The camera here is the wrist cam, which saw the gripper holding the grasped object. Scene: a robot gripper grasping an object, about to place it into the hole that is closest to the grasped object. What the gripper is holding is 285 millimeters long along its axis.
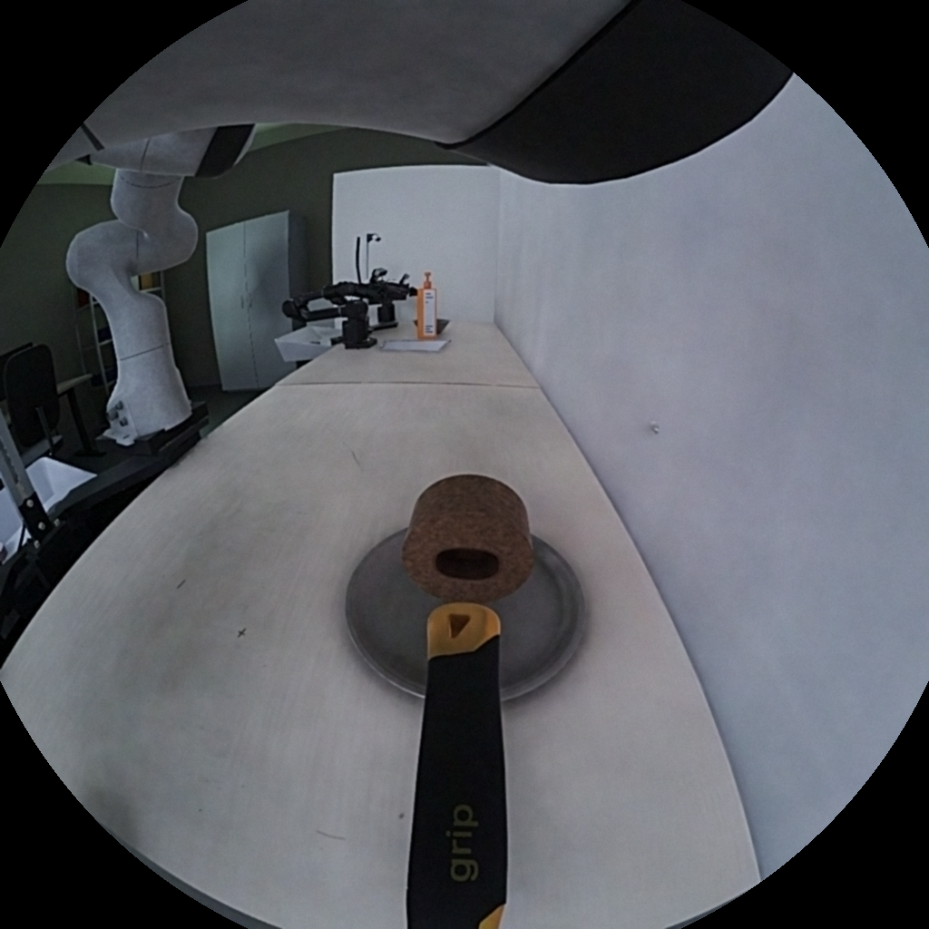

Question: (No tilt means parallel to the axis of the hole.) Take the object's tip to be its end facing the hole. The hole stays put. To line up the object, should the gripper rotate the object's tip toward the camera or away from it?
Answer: Rotate the tip 6° toward the camera.
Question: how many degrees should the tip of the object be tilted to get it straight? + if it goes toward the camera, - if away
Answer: +6°
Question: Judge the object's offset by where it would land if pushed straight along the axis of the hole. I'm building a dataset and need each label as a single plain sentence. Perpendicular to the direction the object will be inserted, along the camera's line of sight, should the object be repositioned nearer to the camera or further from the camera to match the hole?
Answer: It should be repositioned further from the camera.
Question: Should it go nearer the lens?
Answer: No
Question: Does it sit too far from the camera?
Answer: No.
